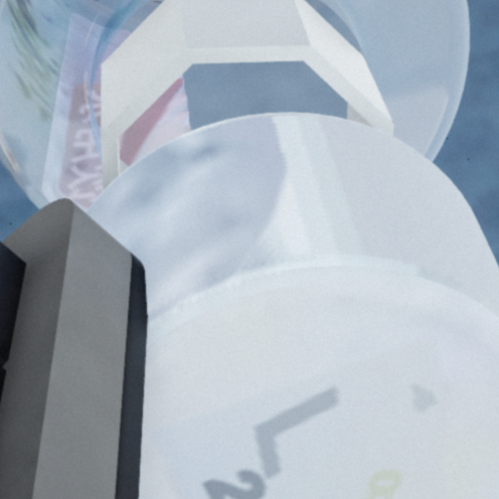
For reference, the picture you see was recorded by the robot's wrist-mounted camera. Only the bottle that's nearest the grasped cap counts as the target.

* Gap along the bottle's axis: 21.0 mm
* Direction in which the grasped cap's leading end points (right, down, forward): [-0.09, -0.52, 0.85]

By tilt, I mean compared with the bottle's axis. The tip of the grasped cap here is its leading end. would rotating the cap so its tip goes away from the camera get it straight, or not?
yes

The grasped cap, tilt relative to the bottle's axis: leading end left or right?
Left
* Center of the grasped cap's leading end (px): (270, 297)
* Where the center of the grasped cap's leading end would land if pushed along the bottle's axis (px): (250, 183)
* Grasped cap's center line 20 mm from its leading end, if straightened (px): (296, 446)
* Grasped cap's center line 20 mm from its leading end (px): (310, 470)
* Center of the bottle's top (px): (249, 186)
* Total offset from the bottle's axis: 0.3 mm
